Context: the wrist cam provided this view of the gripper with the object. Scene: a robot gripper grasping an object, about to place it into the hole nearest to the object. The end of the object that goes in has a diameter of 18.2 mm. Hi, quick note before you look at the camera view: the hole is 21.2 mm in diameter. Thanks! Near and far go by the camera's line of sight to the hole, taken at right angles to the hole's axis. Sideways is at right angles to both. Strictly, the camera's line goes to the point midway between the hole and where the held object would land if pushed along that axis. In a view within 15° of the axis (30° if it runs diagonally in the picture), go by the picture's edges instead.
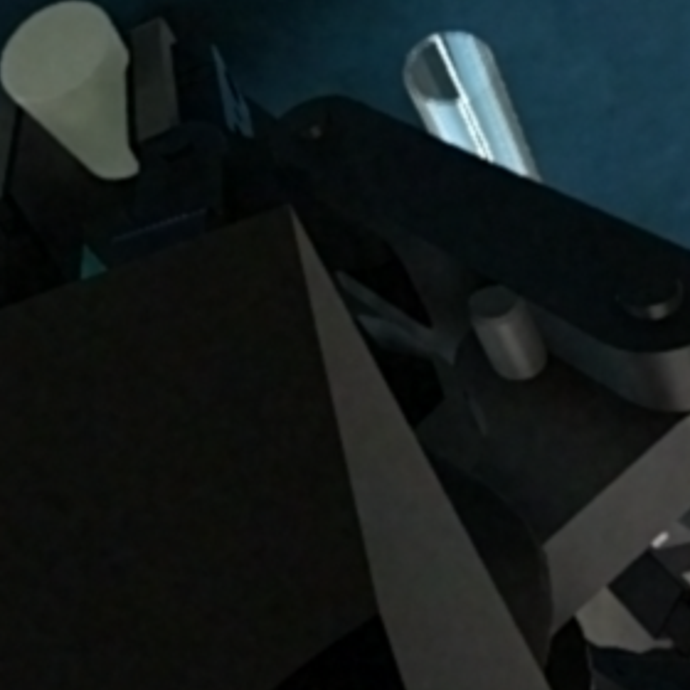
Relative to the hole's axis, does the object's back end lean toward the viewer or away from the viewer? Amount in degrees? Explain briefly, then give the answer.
If it were straight, the object would be seen about 38° from end-on
It's seen about 42° from end-on
Its back end leans 42 - 38 = 4° away from the viewer, so its leading end points toward the viewer
=> 4° away
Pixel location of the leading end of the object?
(125, 140)
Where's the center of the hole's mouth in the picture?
(167, 180)
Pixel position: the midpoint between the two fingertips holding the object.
(104, 115)
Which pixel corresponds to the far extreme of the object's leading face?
(102, 115)
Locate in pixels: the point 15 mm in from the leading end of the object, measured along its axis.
(87, 92)
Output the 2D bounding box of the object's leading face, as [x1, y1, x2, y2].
[84, 102, 167, 180]
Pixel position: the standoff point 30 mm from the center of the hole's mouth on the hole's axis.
(95, 100)
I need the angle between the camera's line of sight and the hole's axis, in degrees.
35
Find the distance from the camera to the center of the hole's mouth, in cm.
21.0 cm
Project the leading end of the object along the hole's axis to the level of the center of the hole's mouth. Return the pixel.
(164, 182)
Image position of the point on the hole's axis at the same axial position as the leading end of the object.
(129, 137)
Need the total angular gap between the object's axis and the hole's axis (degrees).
5
